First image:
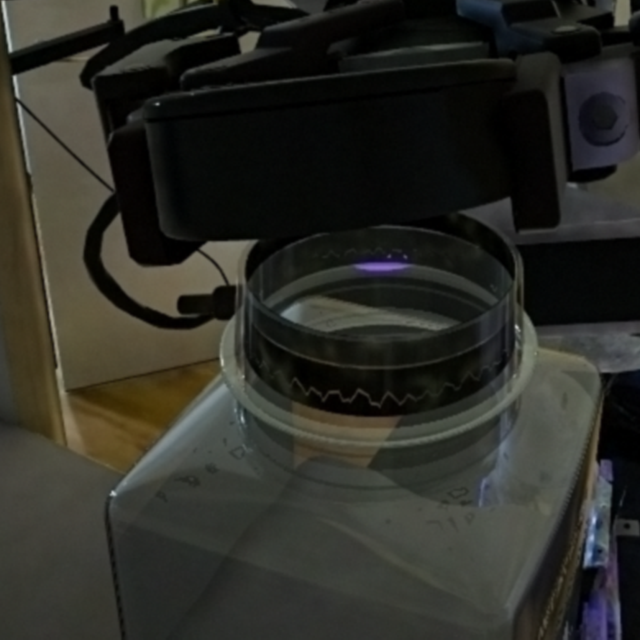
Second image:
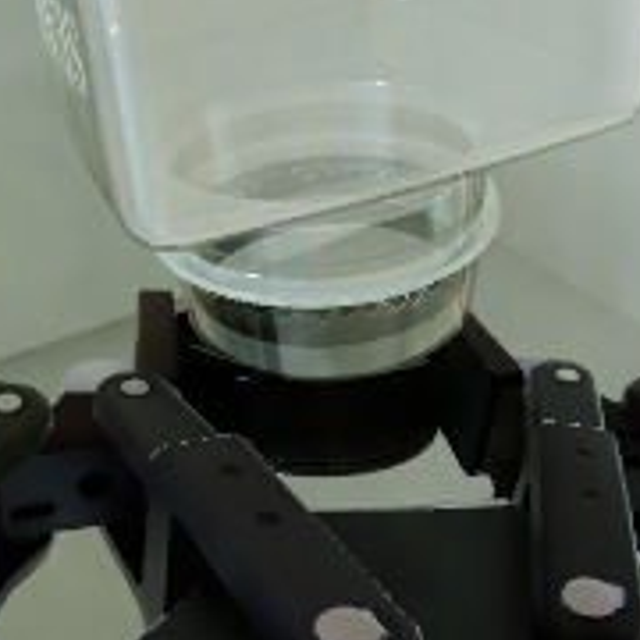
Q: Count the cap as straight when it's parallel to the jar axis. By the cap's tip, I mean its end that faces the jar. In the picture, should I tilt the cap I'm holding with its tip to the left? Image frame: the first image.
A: Yes

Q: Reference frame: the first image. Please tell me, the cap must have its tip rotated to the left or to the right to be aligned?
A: To the left.

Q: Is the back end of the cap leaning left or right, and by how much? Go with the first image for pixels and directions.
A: Left, 7°

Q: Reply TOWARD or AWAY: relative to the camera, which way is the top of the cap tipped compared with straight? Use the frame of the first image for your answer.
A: AWAY

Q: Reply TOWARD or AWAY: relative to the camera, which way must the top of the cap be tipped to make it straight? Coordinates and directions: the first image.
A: TOWARD

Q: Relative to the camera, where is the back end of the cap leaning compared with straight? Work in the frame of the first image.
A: Away from the camera

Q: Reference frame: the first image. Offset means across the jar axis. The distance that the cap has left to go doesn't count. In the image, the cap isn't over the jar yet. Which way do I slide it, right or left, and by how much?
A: Right, 5.1 mm

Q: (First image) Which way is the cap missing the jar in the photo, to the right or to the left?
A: It's missing it to the left.

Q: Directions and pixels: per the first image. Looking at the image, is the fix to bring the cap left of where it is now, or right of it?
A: The fix is to bring it right.

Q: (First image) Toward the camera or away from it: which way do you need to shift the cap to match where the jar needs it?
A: Away

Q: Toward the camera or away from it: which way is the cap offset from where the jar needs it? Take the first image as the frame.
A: Toward

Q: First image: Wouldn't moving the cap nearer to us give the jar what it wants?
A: No
